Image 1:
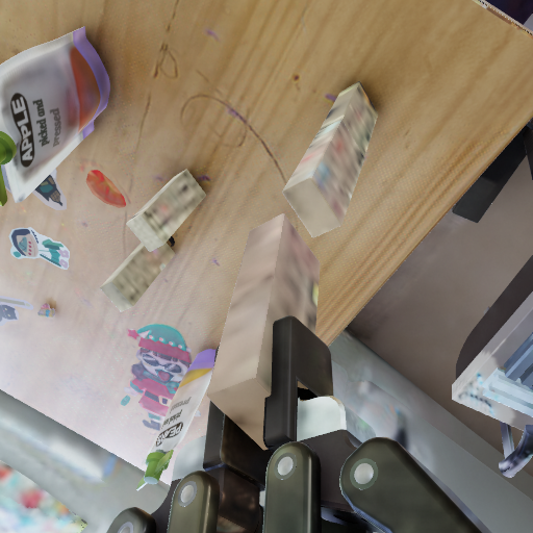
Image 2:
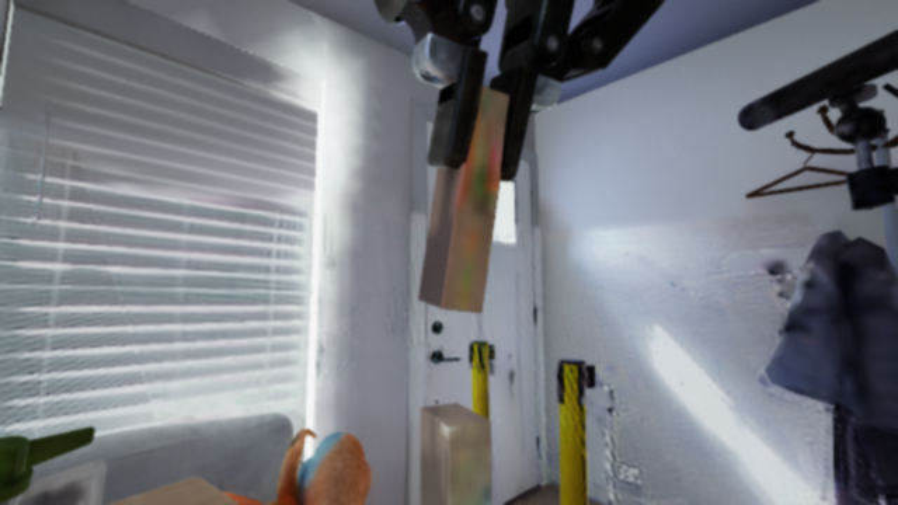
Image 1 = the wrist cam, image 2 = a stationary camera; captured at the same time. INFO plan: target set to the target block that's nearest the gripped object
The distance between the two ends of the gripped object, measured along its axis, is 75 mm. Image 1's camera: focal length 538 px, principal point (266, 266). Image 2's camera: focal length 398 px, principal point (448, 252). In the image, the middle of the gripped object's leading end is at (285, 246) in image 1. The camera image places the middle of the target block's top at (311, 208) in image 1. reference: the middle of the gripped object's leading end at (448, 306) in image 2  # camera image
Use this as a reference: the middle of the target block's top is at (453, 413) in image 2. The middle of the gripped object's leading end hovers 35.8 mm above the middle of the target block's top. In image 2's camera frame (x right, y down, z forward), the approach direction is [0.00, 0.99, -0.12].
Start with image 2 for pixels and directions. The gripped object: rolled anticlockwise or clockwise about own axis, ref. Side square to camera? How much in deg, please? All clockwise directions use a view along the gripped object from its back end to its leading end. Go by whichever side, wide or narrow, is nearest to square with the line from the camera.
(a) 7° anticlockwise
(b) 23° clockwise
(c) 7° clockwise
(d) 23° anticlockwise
d
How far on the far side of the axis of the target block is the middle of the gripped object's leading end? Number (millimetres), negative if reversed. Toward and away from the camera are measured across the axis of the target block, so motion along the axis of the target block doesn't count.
+3.1
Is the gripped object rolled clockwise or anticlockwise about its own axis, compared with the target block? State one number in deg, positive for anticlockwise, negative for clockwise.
-1
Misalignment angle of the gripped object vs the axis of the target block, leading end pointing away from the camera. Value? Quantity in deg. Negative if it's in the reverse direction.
+4
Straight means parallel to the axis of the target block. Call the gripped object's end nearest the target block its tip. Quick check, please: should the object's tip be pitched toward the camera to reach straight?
Yes
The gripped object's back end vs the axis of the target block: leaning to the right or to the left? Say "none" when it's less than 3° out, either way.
right
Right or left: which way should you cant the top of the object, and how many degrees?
Left, 9 degrees
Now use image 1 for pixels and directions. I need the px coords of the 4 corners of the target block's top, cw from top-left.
(280, 192), (310, 176), (342, 225), (312, 239)
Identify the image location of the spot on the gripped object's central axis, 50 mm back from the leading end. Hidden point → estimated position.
(269, 344)
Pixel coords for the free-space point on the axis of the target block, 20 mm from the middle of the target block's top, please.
(301, 232)
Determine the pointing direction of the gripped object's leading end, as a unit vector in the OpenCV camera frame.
[0.12, -0.59, 0.80]
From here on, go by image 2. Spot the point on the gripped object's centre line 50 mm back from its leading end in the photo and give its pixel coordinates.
(468, 169)
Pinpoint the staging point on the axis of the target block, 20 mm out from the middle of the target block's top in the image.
(453, 352)
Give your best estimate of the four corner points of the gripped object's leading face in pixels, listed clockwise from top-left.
(417, 300), (453, 304), (482, 313), (441, 309)
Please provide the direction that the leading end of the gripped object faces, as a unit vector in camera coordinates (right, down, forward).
[-0.15, 0.99, -0.05]
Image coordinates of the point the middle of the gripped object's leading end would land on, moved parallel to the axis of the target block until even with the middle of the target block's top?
(448, 410)
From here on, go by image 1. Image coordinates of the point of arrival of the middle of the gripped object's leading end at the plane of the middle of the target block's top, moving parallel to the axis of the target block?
(306, 202)
